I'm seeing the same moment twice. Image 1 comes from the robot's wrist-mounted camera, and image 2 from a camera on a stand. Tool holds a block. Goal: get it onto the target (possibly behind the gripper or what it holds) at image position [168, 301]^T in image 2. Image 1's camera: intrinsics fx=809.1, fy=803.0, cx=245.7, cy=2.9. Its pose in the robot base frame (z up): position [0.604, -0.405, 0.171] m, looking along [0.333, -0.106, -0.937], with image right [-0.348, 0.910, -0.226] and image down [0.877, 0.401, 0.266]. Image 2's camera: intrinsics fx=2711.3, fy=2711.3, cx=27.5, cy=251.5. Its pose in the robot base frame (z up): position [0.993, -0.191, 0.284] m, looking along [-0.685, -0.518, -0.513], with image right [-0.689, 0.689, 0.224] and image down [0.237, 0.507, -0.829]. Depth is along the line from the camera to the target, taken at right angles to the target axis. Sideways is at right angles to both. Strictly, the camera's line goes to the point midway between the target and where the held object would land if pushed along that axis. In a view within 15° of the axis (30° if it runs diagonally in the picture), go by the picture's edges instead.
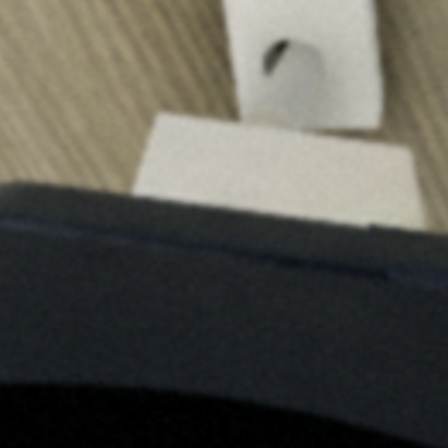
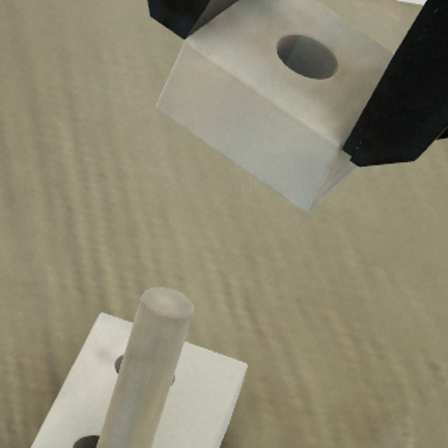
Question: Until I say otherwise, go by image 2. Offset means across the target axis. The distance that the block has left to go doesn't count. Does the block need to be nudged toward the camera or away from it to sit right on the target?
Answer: Toward it
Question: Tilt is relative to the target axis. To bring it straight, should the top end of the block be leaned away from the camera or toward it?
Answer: Lean it 10 degrees away from the camera.
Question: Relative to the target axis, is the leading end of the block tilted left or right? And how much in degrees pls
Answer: Left, 7 degrees
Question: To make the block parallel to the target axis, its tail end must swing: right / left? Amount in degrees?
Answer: Left, 7 degrees
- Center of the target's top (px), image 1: (270, 130)
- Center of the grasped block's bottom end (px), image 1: (269, 225)
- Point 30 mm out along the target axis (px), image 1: (225, 223)
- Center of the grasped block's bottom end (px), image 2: (273, 124)
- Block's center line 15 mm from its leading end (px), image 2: (307, 55)
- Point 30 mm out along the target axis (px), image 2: (214, 149)
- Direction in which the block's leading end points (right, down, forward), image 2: [-0.30, 0.69, 0.66]
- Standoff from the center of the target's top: 0.036 m
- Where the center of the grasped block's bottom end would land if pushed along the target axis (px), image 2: (215, 306)
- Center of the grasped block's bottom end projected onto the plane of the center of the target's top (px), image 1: (312, 111)
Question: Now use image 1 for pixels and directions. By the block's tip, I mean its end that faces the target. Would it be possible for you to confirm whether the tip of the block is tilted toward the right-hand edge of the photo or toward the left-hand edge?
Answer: It is tilted toward the left-hand edge.
